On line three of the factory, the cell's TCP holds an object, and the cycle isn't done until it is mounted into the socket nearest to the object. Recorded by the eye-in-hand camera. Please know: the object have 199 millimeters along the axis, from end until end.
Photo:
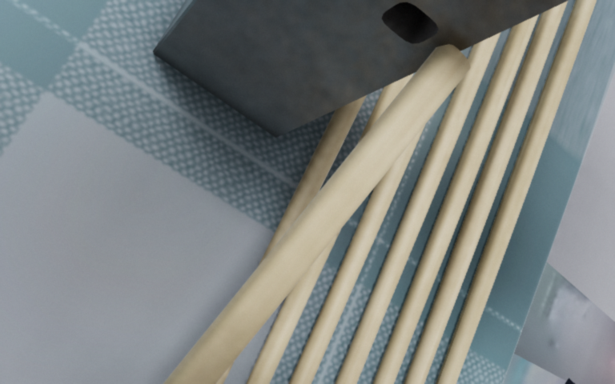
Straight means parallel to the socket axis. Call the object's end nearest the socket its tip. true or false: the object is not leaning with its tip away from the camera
true

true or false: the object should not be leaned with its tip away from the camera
false

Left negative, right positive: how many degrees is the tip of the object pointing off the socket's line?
14.4°

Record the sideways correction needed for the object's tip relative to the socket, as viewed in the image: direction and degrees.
Left, 14.4°

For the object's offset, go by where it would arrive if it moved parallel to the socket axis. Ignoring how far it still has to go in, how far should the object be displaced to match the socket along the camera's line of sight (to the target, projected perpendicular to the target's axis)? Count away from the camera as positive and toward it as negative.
-1.7 mm

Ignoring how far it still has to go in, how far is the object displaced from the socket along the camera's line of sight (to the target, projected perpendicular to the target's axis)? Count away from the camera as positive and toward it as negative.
+1.7 mm

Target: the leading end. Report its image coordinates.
(454, 55)

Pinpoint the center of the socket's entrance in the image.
(409, 23)

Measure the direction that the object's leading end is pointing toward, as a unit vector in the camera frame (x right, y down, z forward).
[0.63, -0.77, 0.12]

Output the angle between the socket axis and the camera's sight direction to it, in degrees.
52.8°

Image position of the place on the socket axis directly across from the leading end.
(407, 28)

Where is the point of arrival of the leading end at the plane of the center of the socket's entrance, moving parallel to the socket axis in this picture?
(456, 51)
